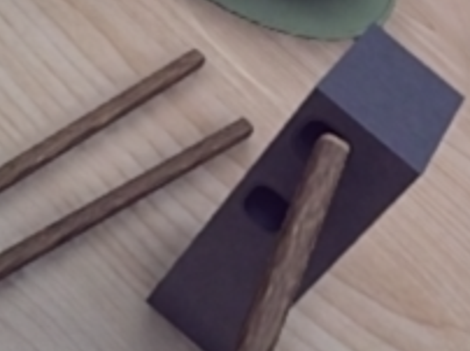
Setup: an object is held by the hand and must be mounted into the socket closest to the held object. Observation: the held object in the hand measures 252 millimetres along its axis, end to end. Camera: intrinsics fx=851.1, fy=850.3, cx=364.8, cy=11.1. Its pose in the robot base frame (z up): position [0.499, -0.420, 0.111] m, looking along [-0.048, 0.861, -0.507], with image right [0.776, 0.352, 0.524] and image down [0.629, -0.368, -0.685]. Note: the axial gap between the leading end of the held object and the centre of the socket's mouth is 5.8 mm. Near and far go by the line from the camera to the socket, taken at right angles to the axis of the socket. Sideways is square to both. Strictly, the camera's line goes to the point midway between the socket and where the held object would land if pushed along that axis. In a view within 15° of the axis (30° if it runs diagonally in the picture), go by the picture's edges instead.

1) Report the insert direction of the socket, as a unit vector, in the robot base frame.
[0.00, 1.00, 0.00]
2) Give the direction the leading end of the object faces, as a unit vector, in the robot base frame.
[-0.21, 0.97, 0.12]
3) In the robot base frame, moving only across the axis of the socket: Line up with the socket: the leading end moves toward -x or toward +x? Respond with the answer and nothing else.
-x
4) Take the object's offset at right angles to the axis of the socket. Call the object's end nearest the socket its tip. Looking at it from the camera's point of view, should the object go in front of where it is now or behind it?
behind
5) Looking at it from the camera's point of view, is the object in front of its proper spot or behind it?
front
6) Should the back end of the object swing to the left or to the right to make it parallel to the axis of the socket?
Left
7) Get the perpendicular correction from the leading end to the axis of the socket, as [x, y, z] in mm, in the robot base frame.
[-2.0, 0.0, -6.8]
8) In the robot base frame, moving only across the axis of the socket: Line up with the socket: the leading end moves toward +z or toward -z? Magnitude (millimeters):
6.8 mm -z
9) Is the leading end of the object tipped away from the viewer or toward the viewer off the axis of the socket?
Toward
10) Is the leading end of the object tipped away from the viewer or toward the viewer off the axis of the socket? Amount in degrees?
7.2° toward
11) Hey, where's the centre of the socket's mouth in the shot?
[320, 145]
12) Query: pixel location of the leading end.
[332, 146]
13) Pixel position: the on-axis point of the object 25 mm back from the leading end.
[298, 231]
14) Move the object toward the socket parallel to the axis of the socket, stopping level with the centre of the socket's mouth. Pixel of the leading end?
[342, 133]
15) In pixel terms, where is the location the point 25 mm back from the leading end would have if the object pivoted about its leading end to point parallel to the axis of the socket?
[284, 208]
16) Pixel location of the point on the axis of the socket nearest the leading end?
[310, 158]
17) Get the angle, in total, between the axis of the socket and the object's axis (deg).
13.8
